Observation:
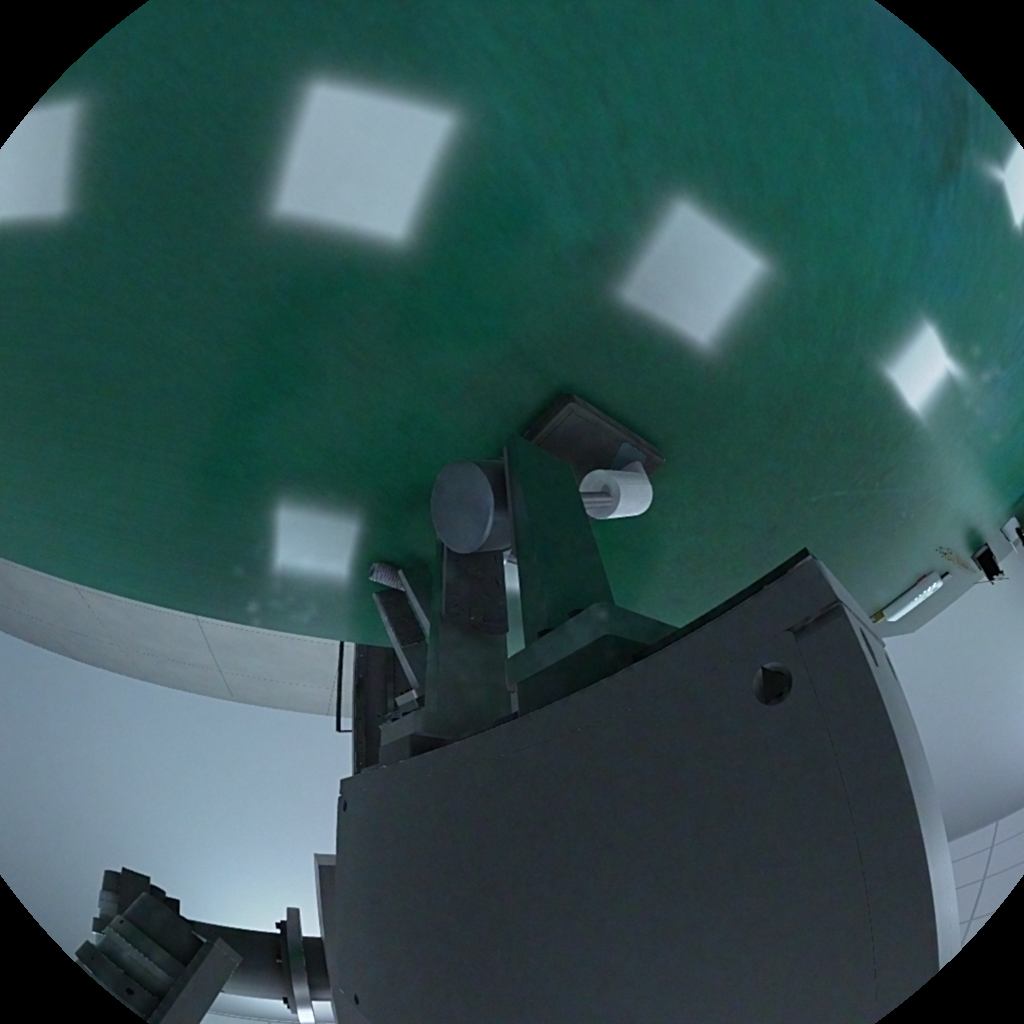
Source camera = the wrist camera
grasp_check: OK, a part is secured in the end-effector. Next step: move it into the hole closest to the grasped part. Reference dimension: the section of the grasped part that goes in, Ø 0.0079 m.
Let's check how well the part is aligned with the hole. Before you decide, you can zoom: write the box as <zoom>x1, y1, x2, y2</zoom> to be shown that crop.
<zoom>560, 450, 660, 550</zoom>
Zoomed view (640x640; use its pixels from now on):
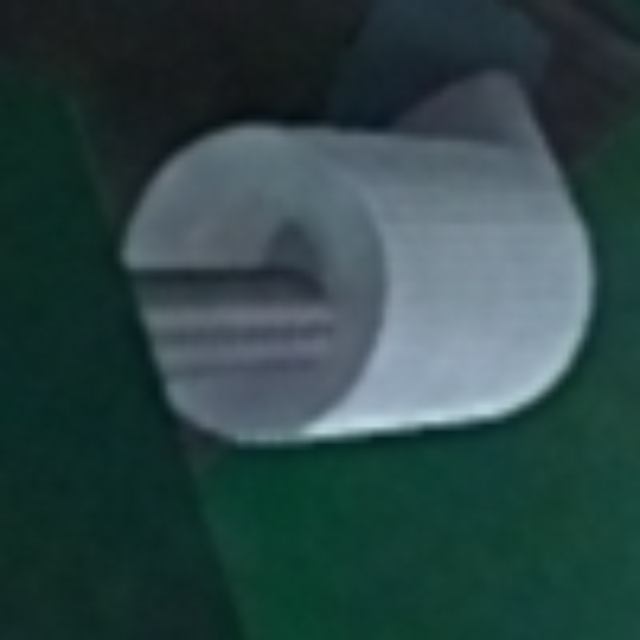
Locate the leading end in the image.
(286, 319)
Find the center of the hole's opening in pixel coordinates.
(251, 283)
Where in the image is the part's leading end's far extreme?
(239, 321)
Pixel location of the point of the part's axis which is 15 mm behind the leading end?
(183, 324)
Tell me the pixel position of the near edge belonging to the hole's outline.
(330, 280)
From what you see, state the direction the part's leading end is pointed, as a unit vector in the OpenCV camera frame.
[0.66, -0.04, 0.75]
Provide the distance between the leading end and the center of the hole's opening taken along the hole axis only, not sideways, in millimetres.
0.4 mm
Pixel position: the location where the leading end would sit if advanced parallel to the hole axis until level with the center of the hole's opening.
(289, 319)
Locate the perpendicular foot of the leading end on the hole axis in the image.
(249, 283)
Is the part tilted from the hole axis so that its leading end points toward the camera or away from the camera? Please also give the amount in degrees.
Away, 0.8°
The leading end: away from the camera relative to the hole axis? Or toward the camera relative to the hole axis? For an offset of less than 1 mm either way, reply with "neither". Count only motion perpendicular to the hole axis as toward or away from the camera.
Toward
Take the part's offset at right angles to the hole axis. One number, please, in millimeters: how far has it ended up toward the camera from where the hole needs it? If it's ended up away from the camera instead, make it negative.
+3.2 mm
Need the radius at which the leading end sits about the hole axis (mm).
4.2 mm
